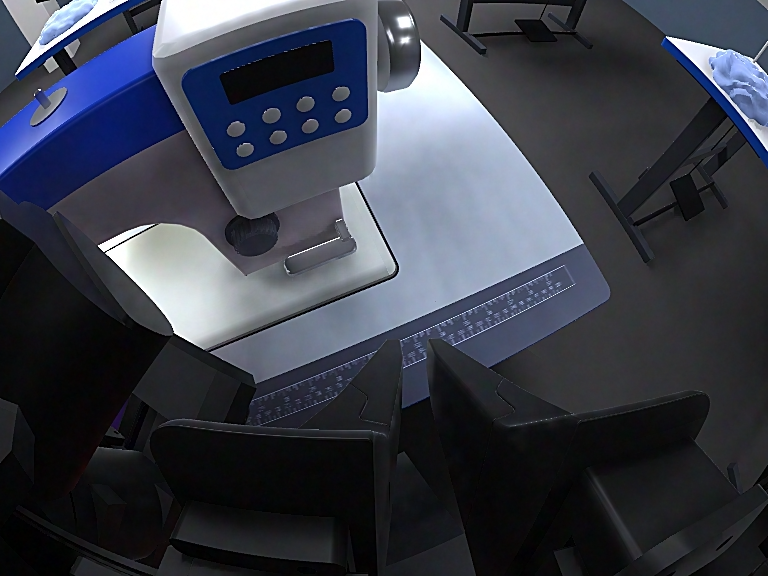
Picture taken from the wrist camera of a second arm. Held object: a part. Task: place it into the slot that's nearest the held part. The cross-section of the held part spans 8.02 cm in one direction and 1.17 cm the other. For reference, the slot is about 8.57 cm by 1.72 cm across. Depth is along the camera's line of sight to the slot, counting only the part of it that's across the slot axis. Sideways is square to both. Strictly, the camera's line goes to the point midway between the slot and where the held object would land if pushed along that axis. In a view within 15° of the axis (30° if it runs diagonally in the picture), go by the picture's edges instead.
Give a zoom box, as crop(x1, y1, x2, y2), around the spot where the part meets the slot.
crop(60, 370, 230, 540)
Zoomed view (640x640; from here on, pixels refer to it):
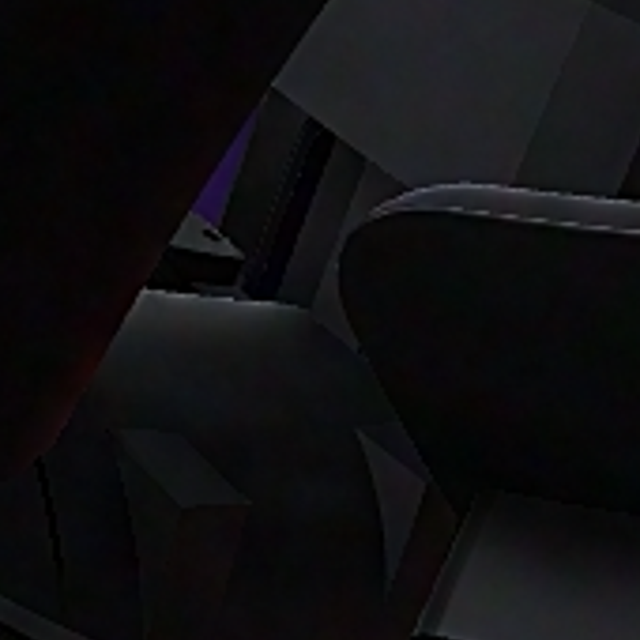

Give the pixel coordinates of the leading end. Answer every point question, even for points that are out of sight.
(266, 244)

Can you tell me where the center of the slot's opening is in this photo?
(234, 259)

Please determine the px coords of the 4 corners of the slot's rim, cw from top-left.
(274, 76), (323, 84), (207, 422), (156, 430)

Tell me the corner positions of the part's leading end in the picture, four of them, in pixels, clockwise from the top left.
(305, 106), (332, 110), (235, 372), (206, 377)

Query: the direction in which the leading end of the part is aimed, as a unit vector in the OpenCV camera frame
[-0.93, -0.37, 0.05]

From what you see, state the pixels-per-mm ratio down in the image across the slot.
4.4

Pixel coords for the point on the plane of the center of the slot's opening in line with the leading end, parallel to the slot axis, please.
(257, 238)

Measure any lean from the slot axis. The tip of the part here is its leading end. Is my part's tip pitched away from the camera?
No.

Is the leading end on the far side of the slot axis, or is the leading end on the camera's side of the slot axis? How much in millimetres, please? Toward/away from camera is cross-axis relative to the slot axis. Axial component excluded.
3.0 mm to the far side

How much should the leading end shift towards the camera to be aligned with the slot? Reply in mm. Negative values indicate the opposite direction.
+3.0
